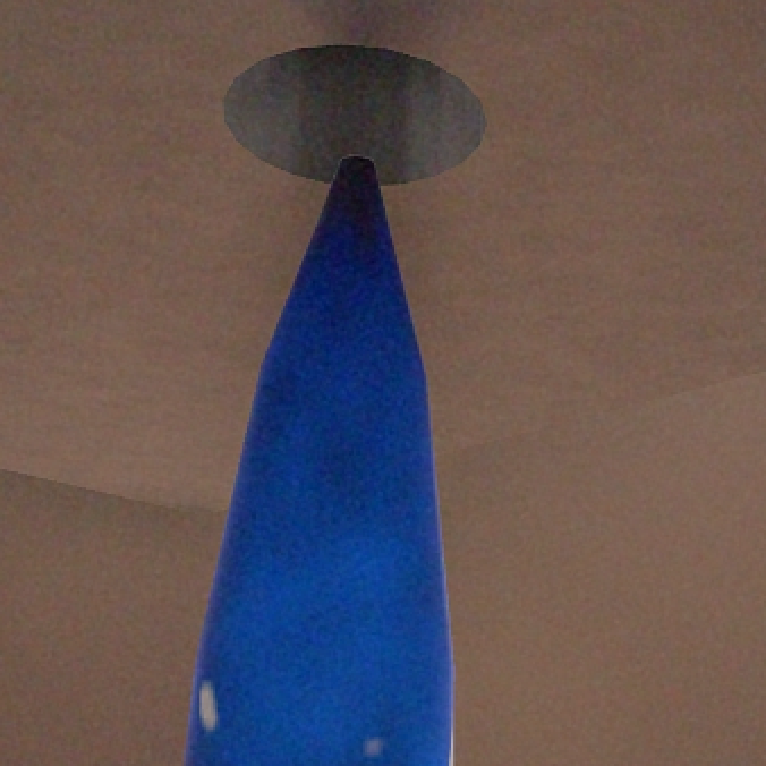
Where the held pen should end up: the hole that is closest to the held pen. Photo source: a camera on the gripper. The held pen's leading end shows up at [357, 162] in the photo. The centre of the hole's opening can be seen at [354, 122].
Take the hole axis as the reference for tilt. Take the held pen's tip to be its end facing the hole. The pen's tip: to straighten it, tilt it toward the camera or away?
Away, by 3.9°.
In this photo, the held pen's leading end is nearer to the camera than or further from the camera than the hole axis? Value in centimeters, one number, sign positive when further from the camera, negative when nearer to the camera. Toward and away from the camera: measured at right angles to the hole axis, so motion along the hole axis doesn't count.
0.00
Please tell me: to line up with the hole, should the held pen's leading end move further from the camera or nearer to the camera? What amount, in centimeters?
0.00 cm
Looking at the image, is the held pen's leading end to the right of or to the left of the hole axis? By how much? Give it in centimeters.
right, 0.02 cm
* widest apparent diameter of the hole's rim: 262 px
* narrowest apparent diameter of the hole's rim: 139 px
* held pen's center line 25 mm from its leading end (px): [319, 737]
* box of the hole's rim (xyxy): [223, 45, 484, 185]
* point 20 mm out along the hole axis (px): [325, 554]
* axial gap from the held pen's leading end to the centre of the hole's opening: 0.21 cm
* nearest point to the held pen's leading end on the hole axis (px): [351, 162]
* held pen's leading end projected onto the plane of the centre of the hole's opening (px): [359, 122]
